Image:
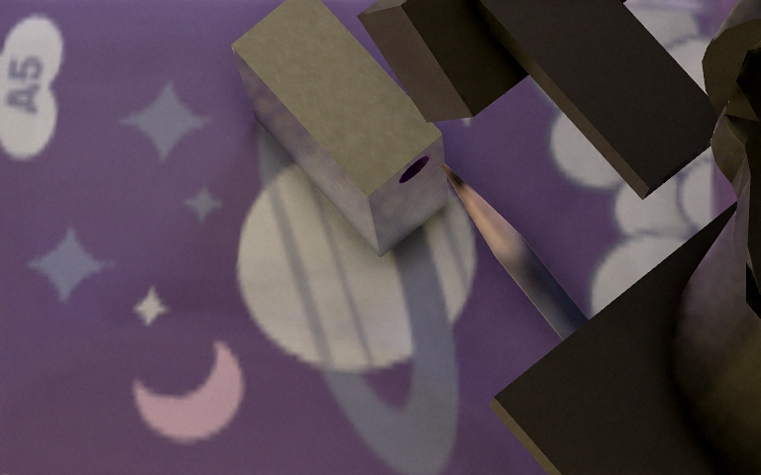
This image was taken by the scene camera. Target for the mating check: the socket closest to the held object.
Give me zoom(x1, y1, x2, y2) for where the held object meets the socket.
zoom(350, 70, 530, 250)
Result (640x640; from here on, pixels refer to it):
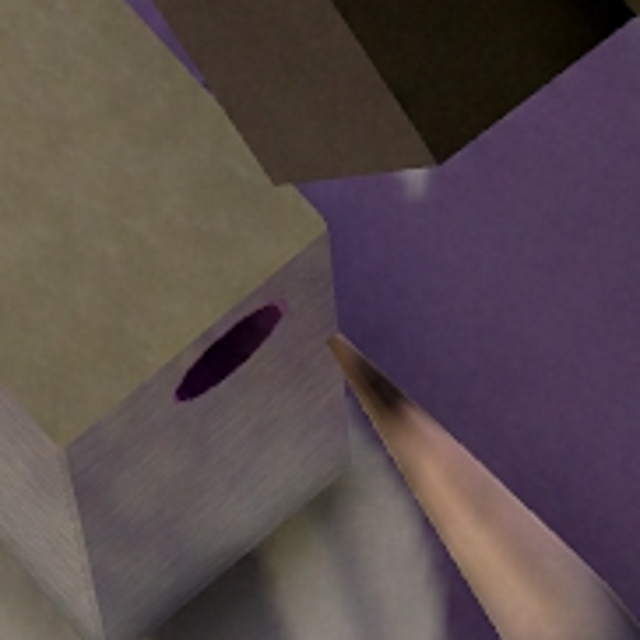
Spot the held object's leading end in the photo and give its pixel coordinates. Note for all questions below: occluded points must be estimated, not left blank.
[331, 337]
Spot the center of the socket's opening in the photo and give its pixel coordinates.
[229, 352]
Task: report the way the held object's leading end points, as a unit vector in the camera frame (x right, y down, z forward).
[-0.63, -0.78, 0.05]
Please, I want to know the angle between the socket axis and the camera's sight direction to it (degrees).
76°
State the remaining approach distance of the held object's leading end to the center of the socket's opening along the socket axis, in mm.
3 mm
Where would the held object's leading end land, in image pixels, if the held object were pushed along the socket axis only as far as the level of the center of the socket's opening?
[296, 298]
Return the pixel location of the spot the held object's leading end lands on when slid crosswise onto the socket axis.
[264, 391]
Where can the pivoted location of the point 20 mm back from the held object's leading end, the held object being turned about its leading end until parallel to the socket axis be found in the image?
[551, 578]
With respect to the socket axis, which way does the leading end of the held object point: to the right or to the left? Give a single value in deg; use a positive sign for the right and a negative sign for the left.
3
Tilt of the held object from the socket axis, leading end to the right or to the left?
Right
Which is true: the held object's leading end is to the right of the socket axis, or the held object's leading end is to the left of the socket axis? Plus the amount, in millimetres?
Right, 5 mm
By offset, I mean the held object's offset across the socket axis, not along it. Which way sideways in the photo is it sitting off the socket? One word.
right
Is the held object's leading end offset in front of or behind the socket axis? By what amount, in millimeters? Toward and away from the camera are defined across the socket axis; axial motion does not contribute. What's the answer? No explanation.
Behind, 1 mm
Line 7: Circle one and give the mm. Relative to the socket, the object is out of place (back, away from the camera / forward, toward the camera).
Back, away from the camera, 1 mm
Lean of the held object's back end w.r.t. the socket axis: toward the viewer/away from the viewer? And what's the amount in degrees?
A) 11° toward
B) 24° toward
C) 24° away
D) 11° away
D
